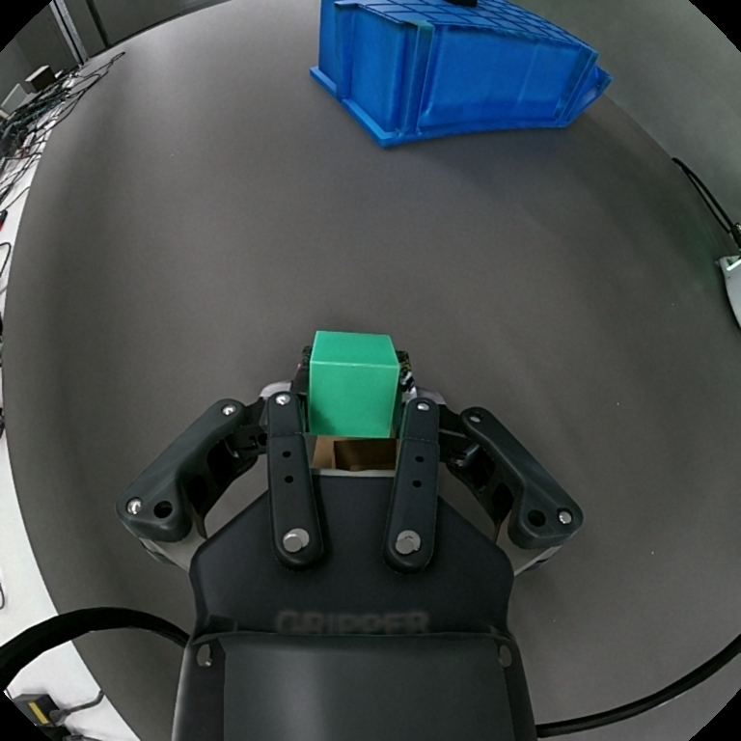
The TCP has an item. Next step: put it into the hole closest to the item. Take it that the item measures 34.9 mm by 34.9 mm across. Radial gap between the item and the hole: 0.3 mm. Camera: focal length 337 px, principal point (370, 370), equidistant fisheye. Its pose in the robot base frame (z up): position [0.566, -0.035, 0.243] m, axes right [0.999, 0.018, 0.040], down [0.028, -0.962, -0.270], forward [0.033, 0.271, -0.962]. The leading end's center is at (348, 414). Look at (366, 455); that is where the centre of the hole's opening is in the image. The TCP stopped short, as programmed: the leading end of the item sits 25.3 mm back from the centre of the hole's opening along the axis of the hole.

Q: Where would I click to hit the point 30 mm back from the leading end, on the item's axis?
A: (353, 357)
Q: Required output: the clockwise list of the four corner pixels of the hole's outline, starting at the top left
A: (333, 440), (396, 437), (406, 471), (330, 475)
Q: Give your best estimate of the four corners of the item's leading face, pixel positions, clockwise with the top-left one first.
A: (314, 394), (381, 397), (389, 438), (309, 435)
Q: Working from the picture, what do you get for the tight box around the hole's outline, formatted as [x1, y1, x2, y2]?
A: [330, 437, 406, 475]
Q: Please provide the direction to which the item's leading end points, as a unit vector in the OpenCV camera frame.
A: [-0.10, 0.89, 0.44]
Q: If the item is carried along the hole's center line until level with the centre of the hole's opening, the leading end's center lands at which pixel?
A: (351, 460)
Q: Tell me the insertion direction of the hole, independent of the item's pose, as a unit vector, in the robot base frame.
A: [0.06, -0.85, -0.52]
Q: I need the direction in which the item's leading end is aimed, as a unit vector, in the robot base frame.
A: [-0.06, -0.74, -0.67]
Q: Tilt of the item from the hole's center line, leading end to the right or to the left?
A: Left
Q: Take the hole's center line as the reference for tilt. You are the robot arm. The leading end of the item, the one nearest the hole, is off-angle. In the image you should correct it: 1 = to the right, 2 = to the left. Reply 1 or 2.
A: 1
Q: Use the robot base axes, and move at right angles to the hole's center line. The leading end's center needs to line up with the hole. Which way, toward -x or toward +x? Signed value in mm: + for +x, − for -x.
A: 8
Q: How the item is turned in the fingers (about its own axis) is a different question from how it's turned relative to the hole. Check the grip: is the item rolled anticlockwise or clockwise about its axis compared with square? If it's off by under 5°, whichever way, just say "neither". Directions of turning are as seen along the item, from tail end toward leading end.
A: neither
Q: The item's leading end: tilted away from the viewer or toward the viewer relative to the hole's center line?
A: Away
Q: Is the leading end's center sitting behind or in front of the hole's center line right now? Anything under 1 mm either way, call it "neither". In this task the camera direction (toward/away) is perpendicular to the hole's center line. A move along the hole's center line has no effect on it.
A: In front
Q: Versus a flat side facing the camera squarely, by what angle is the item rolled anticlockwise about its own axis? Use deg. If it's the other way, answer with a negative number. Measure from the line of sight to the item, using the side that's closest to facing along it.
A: 3
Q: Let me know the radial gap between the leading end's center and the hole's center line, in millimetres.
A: 9 mm
